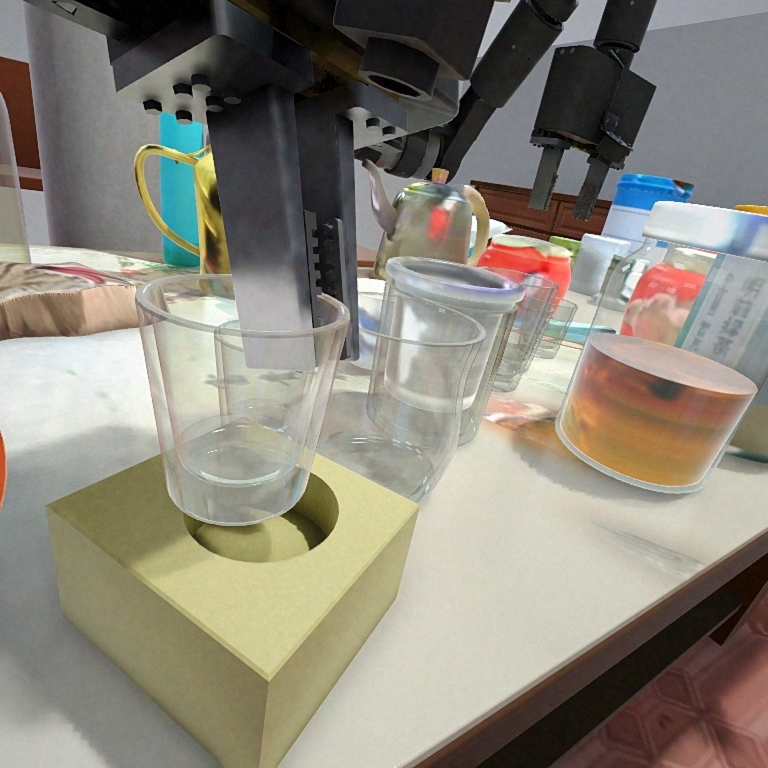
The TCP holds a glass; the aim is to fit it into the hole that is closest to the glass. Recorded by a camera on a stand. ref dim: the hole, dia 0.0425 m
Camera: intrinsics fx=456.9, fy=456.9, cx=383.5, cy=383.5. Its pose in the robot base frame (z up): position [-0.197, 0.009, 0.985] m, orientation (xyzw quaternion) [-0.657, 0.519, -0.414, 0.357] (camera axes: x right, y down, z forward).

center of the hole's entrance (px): (264, 504)
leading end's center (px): (239, 482)
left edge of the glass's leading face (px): (168, 481)
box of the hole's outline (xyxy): [183, 461, 338, 562]
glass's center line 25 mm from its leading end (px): (244, 405)
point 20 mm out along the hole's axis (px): (269, 445)
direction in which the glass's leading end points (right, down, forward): [-0.17, 0.90, 0.40]
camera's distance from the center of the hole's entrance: 13.9 cm
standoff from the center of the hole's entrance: 3 mm
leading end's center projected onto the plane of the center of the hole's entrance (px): (239, 492)
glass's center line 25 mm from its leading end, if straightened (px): (244, 406)

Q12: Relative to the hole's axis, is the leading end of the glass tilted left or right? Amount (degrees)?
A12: 0°

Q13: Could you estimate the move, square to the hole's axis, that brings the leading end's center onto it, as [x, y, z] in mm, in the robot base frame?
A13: [-2.9, -8.6, 0.0]

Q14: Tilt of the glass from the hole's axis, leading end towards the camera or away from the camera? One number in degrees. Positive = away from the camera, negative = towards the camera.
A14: 0

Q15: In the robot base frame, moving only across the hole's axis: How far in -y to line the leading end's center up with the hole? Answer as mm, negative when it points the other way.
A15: 9

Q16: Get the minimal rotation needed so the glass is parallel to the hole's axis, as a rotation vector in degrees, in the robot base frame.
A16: [0, 0, 0]

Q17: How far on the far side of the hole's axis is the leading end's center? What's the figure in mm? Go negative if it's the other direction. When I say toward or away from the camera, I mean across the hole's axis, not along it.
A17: 6

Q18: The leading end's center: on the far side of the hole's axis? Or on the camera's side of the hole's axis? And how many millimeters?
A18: 6 mm to the far side

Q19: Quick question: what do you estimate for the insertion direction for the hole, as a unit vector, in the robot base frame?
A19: [0.00, 0.00, -1.00]
